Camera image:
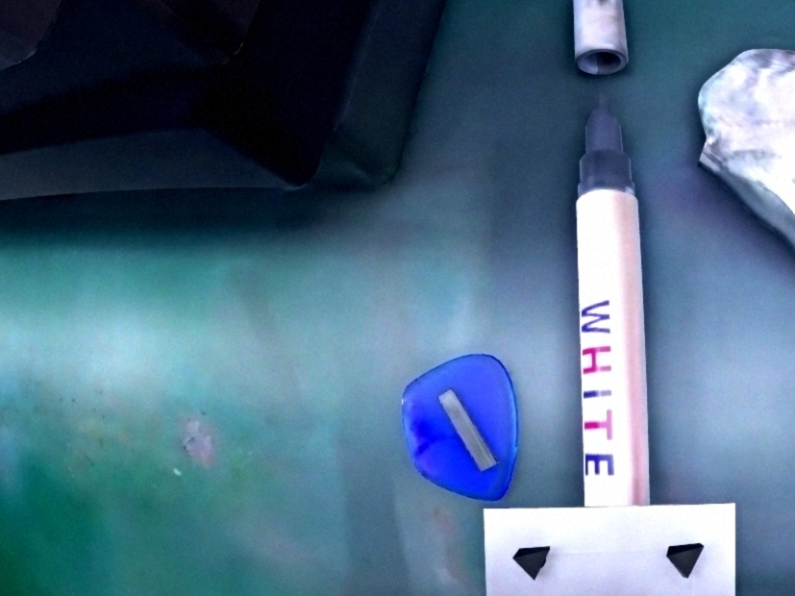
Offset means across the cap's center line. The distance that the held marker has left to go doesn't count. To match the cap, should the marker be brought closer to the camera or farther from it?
Farther

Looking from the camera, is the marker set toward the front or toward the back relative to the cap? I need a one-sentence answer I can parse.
It is set toward the front.

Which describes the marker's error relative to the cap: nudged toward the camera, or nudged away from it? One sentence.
It's nudged toward the camera.

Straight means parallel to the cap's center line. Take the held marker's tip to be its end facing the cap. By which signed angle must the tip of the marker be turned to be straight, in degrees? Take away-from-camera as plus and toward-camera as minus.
-3°

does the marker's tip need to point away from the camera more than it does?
no

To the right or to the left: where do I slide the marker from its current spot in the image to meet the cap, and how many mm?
To the right, 0.6 mm

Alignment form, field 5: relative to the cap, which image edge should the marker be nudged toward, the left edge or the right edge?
Right edge
